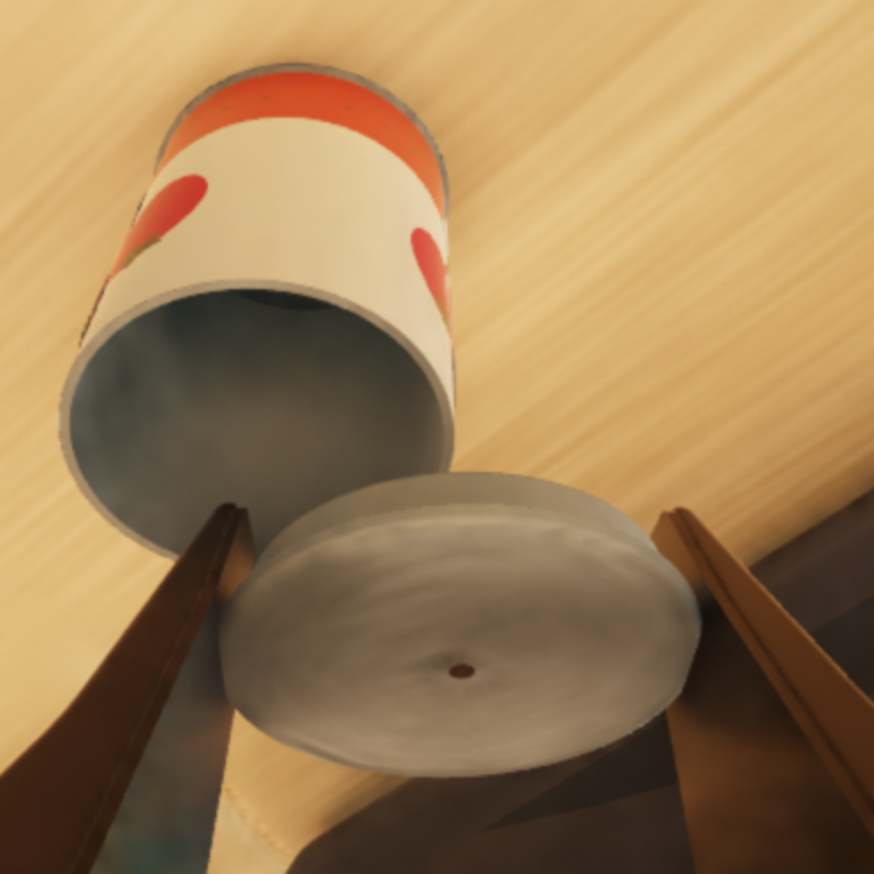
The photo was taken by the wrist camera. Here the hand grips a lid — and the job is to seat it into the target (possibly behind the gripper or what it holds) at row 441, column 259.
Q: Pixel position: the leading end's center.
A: (458, 599)
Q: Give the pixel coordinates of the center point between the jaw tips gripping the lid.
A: (443, 524)
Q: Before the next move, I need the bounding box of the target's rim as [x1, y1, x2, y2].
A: [69, 289, 443, 570]
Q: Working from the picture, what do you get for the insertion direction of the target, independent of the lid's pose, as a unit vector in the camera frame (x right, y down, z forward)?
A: [-0.06, -0.49, 0.87]
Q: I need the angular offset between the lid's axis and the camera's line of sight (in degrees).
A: 59
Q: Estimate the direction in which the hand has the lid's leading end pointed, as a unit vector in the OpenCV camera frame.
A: [-0.05, -0.62, 0.79]
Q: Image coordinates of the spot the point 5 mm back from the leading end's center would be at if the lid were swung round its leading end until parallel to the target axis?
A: (460, 642)
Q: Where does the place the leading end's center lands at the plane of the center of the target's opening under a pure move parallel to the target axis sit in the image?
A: (452, 455)
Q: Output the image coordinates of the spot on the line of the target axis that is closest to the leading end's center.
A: (233, 587)
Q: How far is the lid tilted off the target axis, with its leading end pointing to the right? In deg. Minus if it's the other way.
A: -1
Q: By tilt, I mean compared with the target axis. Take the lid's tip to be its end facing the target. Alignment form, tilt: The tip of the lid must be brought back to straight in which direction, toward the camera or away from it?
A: The tip must be brought back 9° away from the camera.
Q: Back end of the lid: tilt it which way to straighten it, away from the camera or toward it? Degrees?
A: Toward the camera, 9°
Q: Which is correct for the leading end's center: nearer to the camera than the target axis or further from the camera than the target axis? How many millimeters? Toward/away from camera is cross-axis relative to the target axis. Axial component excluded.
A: 0.9 mm further
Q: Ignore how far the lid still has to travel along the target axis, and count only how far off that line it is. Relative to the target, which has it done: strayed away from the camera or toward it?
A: away
